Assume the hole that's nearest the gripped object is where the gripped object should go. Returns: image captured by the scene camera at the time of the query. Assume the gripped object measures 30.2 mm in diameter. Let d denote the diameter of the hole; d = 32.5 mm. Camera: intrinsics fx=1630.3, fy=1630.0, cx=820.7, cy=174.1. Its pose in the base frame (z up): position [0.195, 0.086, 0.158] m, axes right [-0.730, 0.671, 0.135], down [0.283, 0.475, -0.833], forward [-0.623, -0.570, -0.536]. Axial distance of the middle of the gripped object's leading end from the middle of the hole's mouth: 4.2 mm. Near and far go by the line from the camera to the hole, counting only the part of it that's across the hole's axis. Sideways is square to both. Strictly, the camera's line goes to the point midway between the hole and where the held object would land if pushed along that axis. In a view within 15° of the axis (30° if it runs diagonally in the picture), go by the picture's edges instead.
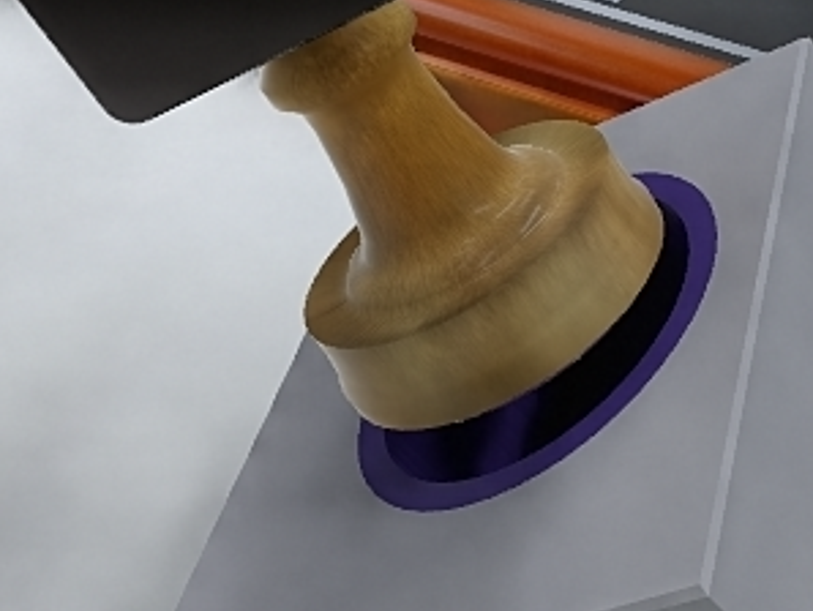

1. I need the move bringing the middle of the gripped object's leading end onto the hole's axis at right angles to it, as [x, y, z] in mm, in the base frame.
[-0.6, -1.9, -0.5]

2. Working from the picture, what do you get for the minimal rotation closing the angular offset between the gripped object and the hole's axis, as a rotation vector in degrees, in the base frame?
[1, 7, 2]

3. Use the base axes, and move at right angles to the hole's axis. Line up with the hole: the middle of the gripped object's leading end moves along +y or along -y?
-y

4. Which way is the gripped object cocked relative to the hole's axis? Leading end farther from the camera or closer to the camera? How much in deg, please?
1° closer

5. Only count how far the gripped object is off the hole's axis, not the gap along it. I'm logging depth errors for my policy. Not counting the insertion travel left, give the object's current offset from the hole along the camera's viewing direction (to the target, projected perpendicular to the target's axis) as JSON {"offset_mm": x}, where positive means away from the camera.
{"offset_mm": -2.1}

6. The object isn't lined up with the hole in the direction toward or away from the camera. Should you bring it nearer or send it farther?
Farther

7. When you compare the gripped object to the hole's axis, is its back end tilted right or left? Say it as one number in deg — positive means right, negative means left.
7
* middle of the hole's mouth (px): (533,329)
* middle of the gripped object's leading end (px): (512,307)
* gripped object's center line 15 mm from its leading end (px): (417,172)
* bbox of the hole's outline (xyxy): [383, 195, 689, 482]
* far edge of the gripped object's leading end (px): (460,253)
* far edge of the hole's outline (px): (477,269)
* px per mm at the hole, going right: 11.6
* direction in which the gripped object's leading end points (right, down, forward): [0.42, 0.77, 0.48]
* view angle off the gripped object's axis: 63°
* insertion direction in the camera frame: [0.50, 0.69, 0.52]
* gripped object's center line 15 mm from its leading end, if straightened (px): (400,187)
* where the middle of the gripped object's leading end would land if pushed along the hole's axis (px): (541,338)
